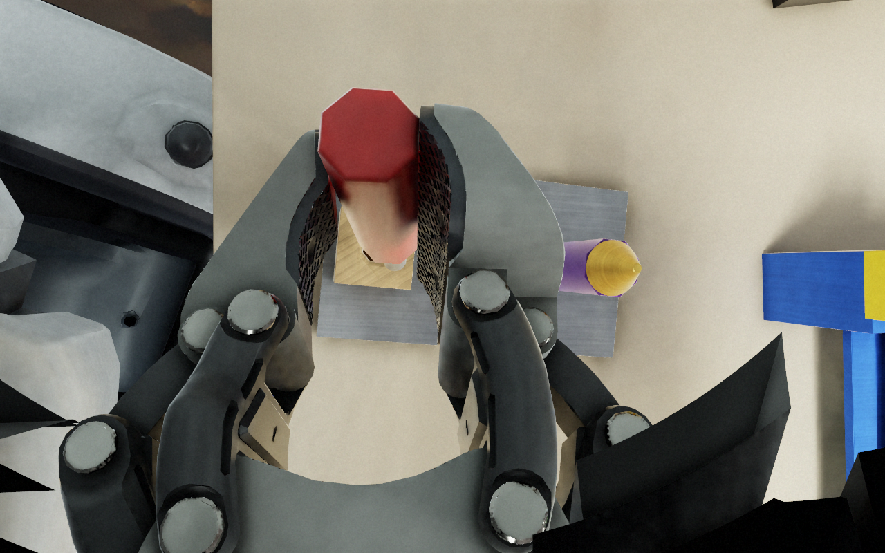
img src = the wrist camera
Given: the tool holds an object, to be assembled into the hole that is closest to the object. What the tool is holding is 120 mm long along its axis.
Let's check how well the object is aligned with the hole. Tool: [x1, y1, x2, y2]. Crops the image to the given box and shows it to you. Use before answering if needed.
[340, 200, 460, 320]
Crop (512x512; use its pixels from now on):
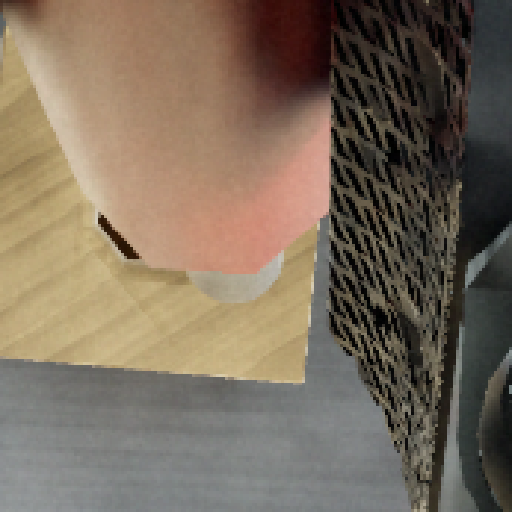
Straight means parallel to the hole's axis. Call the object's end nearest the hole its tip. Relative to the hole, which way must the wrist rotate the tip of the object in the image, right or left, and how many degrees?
Left, 8 degrees
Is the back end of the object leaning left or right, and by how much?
Left, 8°
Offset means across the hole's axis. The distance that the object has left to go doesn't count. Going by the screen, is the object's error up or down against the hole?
The error is down on the screen.
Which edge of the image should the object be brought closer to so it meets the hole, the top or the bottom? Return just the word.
top
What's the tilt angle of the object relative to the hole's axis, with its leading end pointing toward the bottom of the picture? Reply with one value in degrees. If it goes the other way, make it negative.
11
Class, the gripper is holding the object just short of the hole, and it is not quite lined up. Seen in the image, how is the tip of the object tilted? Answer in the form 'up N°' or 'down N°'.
down 11°
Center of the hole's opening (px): (156, 206)
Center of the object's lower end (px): (234, 256)
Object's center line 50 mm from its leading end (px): (205, 117)
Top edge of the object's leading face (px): (234, 209)
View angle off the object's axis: 11°
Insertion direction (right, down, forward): [-0.18, -0.02, 0.98]
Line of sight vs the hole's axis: 5°
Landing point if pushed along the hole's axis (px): (220, 257)
